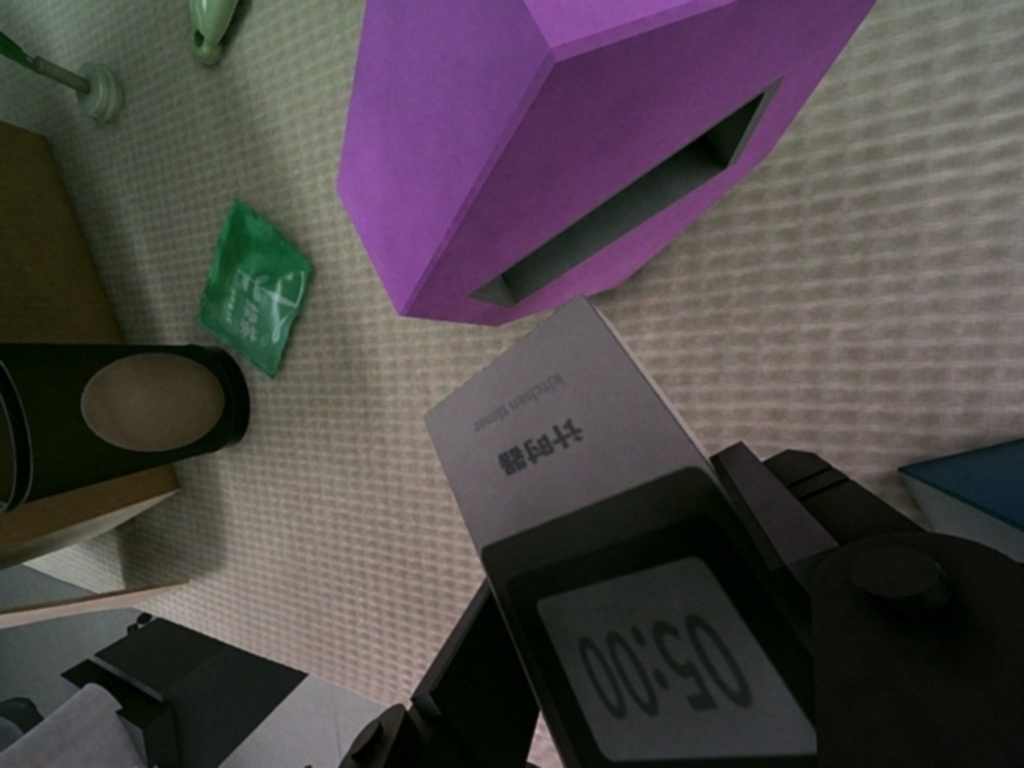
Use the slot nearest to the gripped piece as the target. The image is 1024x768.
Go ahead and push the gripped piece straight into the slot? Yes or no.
No. Tilt the gripped piece's tail end 3° to the left and 18° further from the camera, pivoting on its leading end. Roll it 3° clockwise, as seen from its tail end. Move the gripped piece 35 mm to the right and 11 mm nearer to the camera. Then push it straight in.

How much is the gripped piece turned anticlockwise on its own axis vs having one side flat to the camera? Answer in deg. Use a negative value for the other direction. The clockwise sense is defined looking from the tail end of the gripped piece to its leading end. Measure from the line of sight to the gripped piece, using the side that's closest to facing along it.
23

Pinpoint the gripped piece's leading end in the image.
[513, 367]

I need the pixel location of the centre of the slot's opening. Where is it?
[603, 228]

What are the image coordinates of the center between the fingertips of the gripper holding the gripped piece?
[625, 556]

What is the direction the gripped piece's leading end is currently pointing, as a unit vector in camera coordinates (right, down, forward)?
[-0.42, -0.83, 0.36]

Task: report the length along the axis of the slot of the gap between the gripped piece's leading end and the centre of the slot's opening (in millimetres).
17 mm

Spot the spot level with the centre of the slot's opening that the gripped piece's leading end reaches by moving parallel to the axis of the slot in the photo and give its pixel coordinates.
[486, 314]

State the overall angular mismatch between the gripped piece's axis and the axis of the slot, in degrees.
18°
